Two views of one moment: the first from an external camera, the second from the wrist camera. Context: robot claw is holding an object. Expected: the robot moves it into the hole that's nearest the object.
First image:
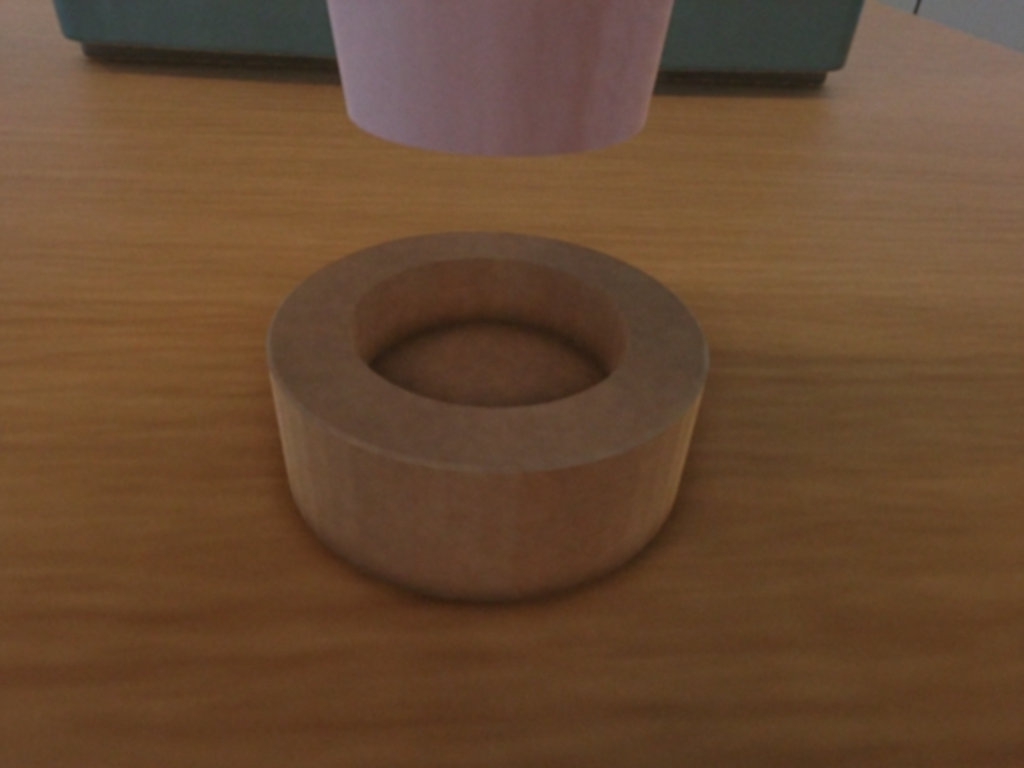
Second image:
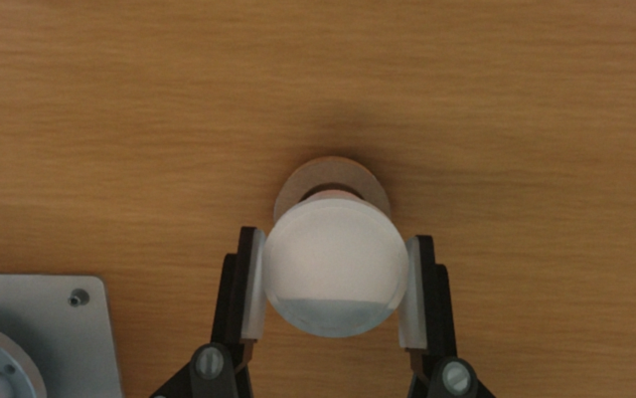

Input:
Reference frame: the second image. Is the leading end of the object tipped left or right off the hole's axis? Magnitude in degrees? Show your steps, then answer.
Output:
Leading end at (333, 230)
50 mm back along its center line: (334, 271)
If it were straight, that would be at (335, 274)
The difference has a component of 1.4 px left
At about 2.65 px/mm, that's 1.4 / 2.65 = 0.5 mm
Its rear end leans asin(0.5 / 50) = 1° that way, so its leading end points right
Answer: right, 1°

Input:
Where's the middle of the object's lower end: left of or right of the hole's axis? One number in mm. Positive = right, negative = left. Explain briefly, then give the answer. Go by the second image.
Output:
Leading end at (333, 230), hole at (332, 219)
Gap along the axis ≈ 34.5 mm
Pushed straight in, it lands at (332, 213)
Its miss has a component of 0.6 px right
Scale that way ≈ 1.58 px/mm
Offset = 0.6 / 1.58 = 0.4 mm
Answer: 0.4

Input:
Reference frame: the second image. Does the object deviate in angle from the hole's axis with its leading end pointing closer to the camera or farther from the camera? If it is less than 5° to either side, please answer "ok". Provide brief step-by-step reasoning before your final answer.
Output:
Leading end at (333, 230)
50 mm back along its center line: (334, 271)
If it were straight, that would be at (335, 274)
The difference has a component of 3.0 px closer to the camera
At about 2.44 px/mm, that's 3.0 / 2.44 = 1.2 mm
Its rear end leans asin(1.2 / 50) = 1° that way, so its leading end points farther from the camera
Answer: ok

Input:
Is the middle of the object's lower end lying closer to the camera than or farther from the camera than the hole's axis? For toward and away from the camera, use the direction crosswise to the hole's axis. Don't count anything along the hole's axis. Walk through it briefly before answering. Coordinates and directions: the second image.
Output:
The second image: leading end at (333, 230), hole at (332, 219)
The first image: leading end at (497, 109), hole at (490, 321)
Let g be the gap along the axis, d the offset away from the second image's camera, and s the offset to the right in the second image
s ≈ 0.4 mm
In the second image it looks 6.0 mm out along the axis: 0.29 g + 0.96 d = 6.0
In the first image it looks 31.7 mm out along the axis: 0.85 g - 0.52 d + 0.08 s = 31.7
Solving: g = 34.7 mm, d = -4.2 mm
Answer: closer

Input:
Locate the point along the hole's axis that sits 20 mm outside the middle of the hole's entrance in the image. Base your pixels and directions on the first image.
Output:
(495, 212)

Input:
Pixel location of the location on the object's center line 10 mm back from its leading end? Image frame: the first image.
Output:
(499, 36)

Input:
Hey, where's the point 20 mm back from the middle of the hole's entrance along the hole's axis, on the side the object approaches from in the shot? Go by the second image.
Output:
(332, 229)

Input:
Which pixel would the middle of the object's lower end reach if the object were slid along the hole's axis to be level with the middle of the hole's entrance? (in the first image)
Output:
(489, 308)
